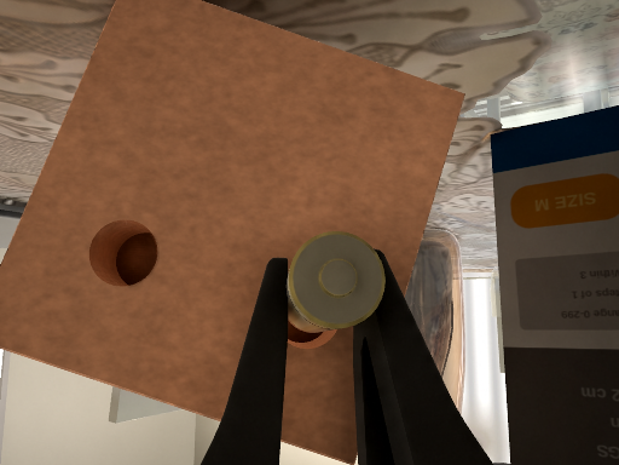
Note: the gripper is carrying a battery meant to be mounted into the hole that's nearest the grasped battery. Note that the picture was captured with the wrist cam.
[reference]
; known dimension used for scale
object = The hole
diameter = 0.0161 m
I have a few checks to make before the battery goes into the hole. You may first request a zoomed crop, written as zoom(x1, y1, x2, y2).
zoom(230, 220, 400, 390)
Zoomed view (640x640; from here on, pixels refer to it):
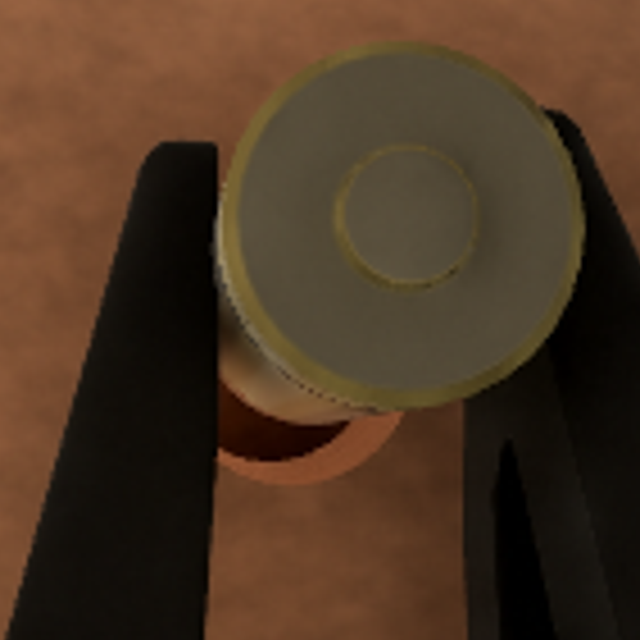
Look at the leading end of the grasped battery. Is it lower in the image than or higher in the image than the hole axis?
Higher
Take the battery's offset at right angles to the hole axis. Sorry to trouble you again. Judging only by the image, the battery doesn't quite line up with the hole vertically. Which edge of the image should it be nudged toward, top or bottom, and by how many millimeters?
Bottom, 3 mm
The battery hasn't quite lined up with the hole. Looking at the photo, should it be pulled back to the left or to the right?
It should be pulled back to the left.
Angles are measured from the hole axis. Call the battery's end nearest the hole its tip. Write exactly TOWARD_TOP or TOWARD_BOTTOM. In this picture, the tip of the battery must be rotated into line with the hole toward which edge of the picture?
TOWARD_TOP
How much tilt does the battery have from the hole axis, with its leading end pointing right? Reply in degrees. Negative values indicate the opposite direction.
0
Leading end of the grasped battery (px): (309, 309)
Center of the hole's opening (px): (291, 357)
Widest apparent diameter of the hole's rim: 253 px
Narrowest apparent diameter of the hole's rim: 245 px
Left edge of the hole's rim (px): (167, 357)
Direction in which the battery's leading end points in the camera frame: [-0.07, 0.20, 0.98]
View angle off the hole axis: 4°
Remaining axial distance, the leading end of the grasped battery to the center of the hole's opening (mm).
Unclear from nearly end-on: probably 1 to 15 mm. A side view would settle it.
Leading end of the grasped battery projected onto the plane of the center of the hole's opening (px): (305, 309)
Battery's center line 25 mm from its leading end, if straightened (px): (351, 304)
